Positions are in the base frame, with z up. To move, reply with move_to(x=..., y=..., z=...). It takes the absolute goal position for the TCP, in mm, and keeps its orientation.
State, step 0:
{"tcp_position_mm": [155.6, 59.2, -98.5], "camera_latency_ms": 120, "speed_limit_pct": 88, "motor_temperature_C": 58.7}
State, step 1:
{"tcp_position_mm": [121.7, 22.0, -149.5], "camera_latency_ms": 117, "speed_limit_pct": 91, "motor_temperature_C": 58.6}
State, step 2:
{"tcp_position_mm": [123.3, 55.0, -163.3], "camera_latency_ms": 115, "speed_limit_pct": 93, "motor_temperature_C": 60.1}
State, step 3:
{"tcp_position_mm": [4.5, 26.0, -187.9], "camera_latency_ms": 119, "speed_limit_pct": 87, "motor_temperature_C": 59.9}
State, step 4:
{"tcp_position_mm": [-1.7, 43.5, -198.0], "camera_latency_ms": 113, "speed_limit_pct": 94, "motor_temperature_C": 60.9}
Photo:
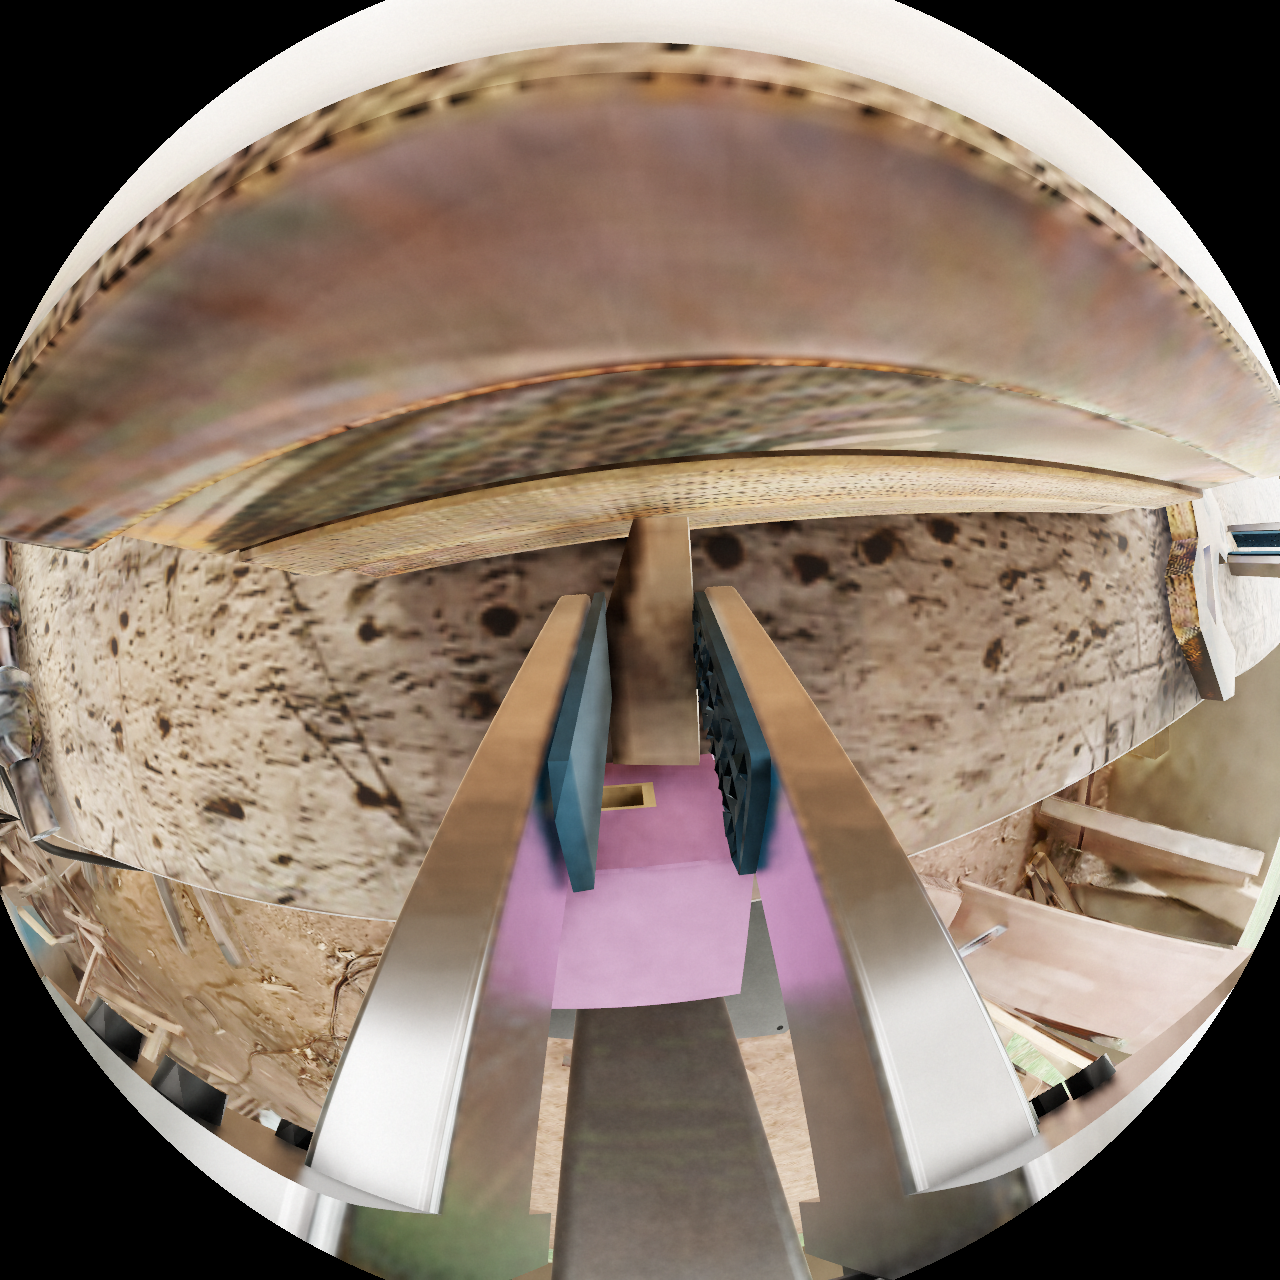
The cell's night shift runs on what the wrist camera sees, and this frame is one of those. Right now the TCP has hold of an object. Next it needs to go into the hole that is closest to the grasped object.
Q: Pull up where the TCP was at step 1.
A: [121.7, 22.0, -149.5]
